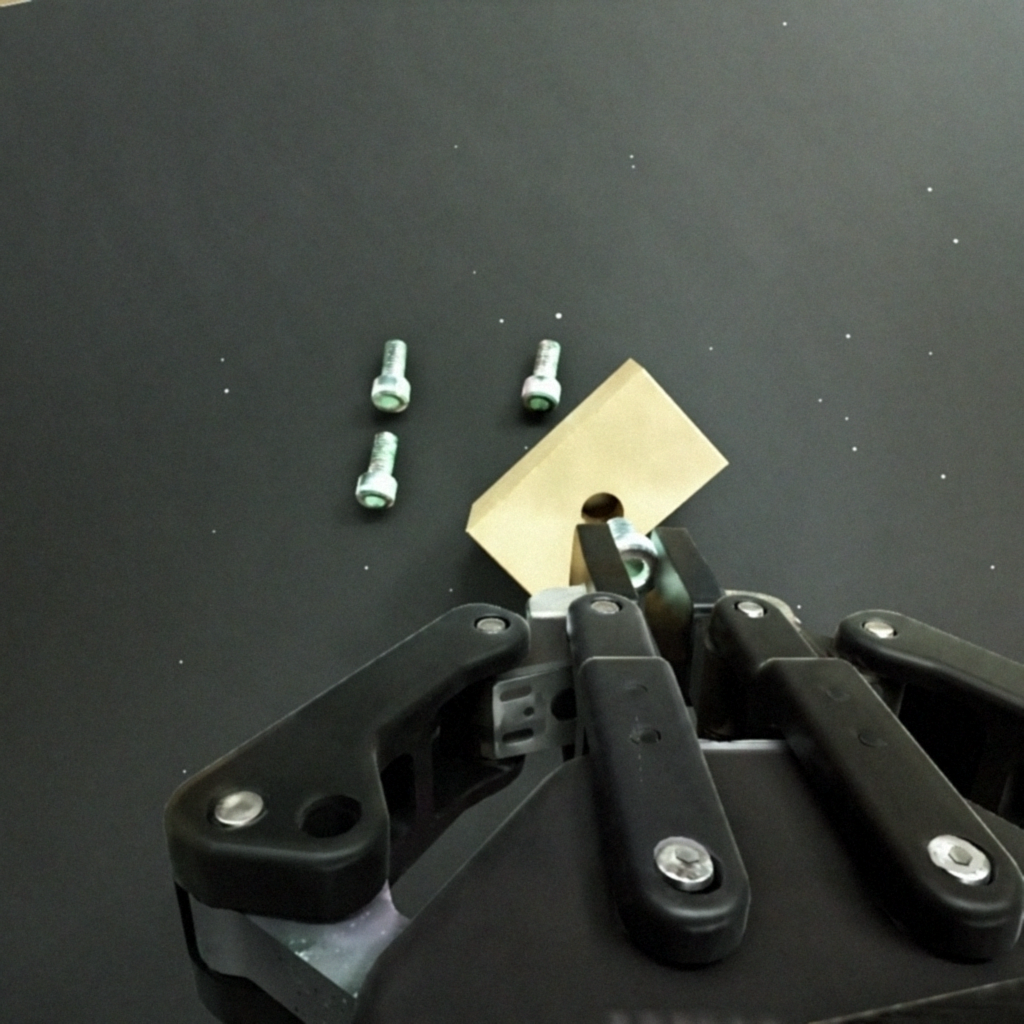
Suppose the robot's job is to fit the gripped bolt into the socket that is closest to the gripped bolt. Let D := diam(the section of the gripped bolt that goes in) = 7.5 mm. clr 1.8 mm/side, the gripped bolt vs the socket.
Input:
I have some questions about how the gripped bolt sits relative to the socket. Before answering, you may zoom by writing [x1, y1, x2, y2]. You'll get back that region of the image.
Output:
[560, 480, 680, 600]
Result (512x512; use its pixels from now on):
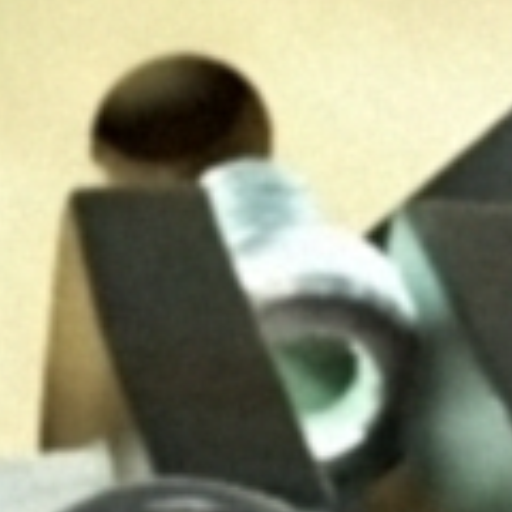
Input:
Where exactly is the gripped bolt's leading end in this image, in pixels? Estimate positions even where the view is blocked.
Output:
(249, 224)
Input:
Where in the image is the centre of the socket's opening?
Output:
(181, 141)
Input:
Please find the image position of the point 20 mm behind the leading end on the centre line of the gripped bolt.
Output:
(301, 363)
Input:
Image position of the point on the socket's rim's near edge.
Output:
(153, 56)
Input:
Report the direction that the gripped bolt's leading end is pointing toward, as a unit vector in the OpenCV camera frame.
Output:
[0.00, -0.32, 0.95]
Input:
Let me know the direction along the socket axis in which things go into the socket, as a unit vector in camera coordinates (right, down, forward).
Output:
[0.02, -0.29, 0.96]
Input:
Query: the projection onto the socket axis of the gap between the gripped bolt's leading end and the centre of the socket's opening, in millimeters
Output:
18 mm
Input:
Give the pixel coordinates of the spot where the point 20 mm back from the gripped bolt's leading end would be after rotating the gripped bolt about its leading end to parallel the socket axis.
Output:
(293, 351)
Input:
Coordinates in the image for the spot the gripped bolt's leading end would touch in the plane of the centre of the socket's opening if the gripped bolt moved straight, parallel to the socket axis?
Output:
(217, 130)
